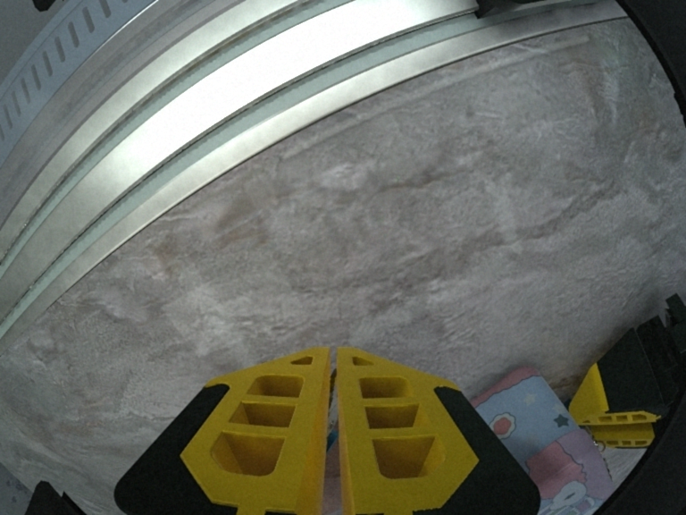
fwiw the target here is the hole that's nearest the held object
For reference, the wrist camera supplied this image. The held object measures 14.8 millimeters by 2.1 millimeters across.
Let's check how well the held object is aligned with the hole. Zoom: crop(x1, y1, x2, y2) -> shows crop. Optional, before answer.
crop(230, 310, 410, 490)
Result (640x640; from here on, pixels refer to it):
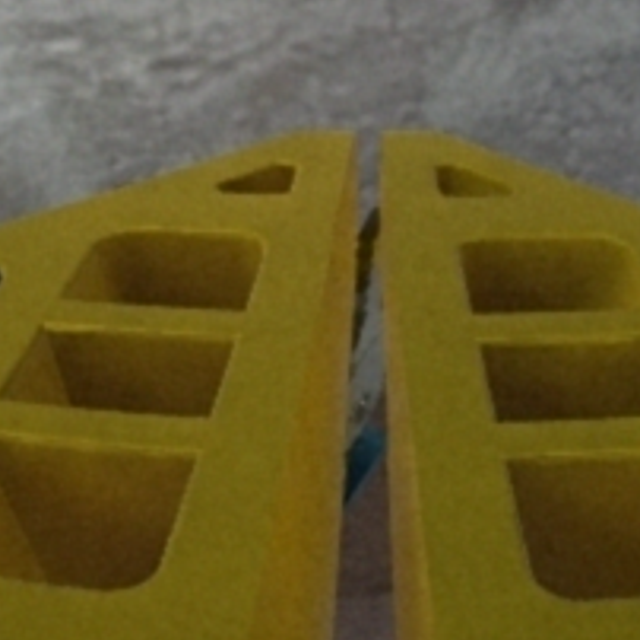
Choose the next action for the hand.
Shift the held object 0.0030 m away from the camera. Then guide it straight in.
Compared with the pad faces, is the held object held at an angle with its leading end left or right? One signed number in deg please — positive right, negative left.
-6
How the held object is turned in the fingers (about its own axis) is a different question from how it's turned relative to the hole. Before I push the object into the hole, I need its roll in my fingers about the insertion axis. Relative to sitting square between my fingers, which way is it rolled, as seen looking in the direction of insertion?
Clockwise
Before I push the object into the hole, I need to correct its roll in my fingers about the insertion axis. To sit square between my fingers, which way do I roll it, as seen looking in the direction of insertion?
Counterclockwise
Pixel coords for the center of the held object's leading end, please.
(348, 433)
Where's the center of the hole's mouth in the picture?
(337, 487)
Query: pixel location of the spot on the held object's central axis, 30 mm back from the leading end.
(377, 225)
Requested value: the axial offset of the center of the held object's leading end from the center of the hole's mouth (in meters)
0.0139 m
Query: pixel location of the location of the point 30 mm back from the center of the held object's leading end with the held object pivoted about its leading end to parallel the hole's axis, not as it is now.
(383, 221)
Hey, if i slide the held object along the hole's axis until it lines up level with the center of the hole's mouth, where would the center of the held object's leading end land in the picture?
(335, 508)
